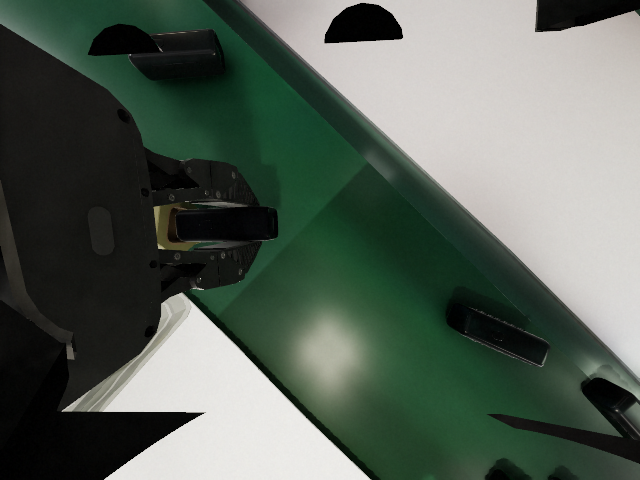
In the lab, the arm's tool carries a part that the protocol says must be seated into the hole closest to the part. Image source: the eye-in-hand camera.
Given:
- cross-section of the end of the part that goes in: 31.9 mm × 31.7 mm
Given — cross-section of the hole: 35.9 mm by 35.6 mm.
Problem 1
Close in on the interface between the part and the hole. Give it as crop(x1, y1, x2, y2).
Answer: crop(170, 140, 330, 300)
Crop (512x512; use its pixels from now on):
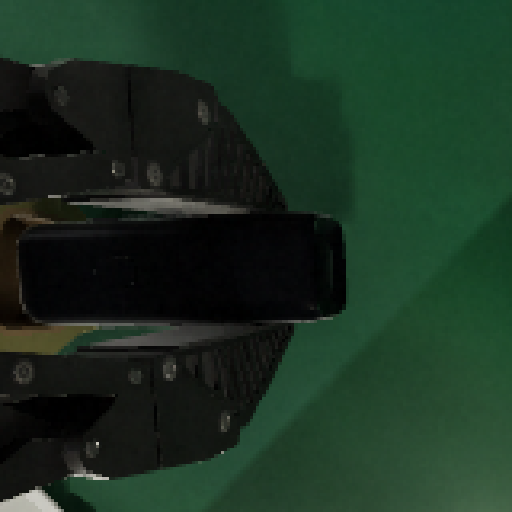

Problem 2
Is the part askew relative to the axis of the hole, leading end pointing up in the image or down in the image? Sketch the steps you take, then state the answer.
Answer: Leading end at (54, 274)
50 mm back along its center line: (193, 270)
If it were straight, that would be at (207, 292)
The difference has a component of 19.3 px up in the image
At about 3.16 px/mm, that's 19.3 / 3.16 = 6.1 mm
Its back end leans asin(6.1 / 50) = 7° that way, so its leading end points down in the image
=> down

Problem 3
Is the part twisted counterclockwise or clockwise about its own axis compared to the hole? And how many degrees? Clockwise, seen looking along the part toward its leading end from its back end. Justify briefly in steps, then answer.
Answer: Across its leading end, its midline runs from (50, 231) to (57, 317)
Matched to the hole, that would run from (53, 231) to (54, 317)
So it's rolled about 5° counterclockwise
=> counterclockwise, 5°

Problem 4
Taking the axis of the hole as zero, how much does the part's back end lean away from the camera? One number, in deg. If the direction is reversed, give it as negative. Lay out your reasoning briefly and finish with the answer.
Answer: If it were straight, the part would be seen about 56° from end-on
It's seen about 46° from end-on
Its back end leans 56 - 46 = 10° closer to the camera, so its leading end points farther from the camera
=> -10

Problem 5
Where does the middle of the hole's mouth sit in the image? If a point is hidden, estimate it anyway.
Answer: (38, 273)

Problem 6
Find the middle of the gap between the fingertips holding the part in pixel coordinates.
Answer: (251, 268)

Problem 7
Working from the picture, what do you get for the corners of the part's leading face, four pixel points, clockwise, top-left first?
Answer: (10, 228), (85, 233), (91, 314), (18, 321)

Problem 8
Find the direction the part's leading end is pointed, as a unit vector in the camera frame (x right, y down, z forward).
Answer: [-0.98, 0.01, 0.18]

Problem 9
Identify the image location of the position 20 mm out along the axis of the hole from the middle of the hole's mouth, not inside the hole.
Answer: (99, 280)

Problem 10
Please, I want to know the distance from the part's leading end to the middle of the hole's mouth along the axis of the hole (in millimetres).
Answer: 5.0 mm

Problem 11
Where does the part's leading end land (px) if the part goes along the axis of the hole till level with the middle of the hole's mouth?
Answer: (38, 273)
